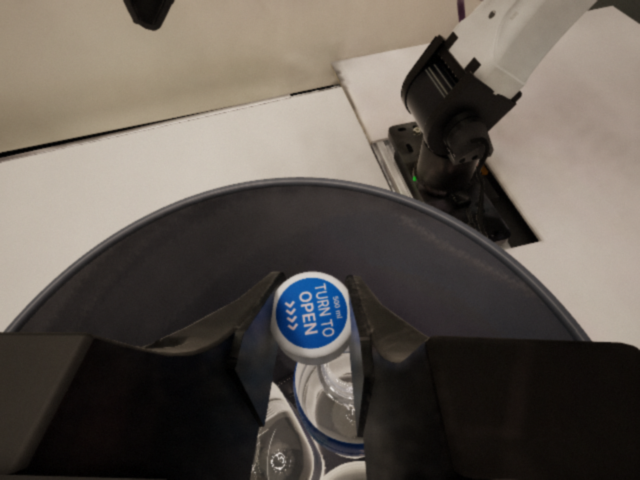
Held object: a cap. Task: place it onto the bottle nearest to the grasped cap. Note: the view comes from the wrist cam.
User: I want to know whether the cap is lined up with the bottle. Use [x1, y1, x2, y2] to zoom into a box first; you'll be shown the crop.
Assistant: [200, 250, 410, 460]
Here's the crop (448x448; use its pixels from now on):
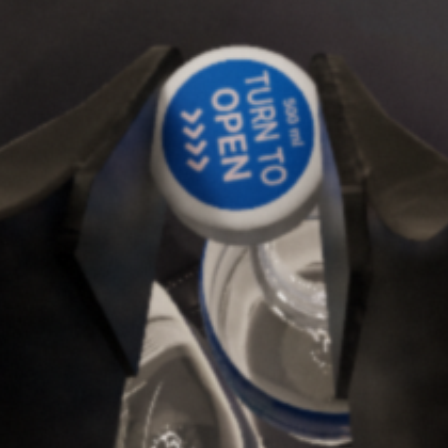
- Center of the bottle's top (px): (327, 222)
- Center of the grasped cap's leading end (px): (243, 154)
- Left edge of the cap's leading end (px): (156, 166)
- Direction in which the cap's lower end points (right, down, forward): [0.04, 0.43, 0.90]
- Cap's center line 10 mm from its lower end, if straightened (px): (237, 134)
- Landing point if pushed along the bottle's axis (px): (248, 174)

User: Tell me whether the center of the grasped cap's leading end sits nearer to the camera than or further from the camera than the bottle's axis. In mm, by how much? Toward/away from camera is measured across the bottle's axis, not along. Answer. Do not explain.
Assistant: 10.9 mm further

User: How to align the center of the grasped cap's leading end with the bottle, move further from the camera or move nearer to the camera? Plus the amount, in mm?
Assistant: 10.9 mm nearer

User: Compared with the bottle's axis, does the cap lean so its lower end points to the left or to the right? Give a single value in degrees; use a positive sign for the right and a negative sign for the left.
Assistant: -1

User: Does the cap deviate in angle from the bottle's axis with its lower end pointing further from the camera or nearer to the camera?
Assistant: Further

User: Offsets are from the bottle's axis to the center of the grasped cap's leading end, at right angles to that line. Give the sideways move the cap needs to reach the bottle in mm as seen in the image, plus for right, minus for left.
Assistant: +13.4 mm

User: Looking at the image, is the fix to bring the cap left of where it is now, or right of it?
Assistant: The fix is to bring it right.
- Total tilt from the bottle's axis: 7 degrees
